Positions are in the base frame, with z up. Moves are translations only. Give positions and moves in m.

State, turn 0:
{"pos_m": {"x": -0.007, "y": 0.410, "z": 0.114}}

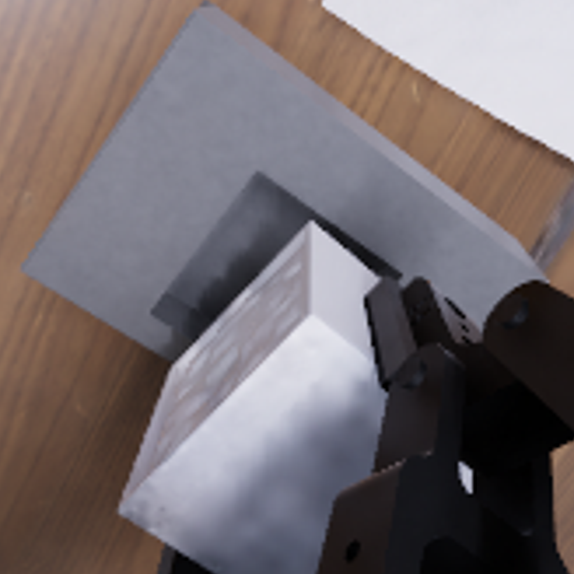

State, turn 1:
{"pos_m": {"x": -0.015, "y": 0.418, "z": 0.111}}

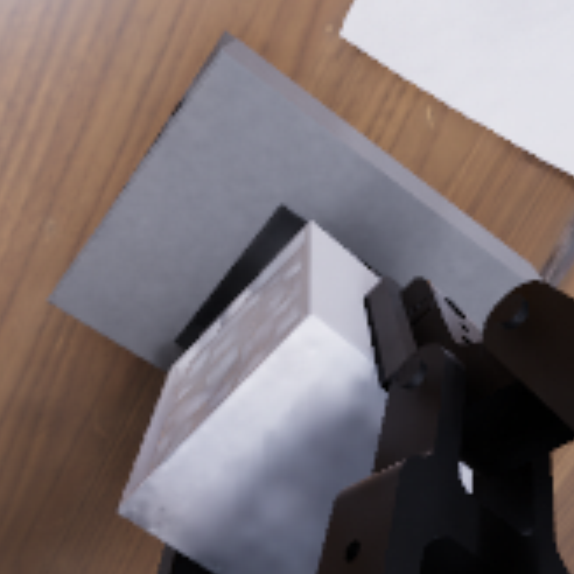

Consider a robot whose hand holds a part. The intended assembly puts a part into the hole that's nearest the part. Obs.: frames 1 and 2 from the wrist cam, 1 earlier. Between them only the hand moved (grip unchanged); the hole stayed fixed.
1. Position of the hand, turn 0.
{"x": -0.007, "y": 0.410, "z": 0.114}
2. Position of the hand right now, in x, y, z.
{"x": -0.015, "y": 0.418, "z": 0.111}
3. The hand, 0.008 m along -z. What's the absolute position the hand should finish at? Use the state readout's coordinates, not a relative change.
{"x": -0.015, "y": 0.418, "z": 0.103}
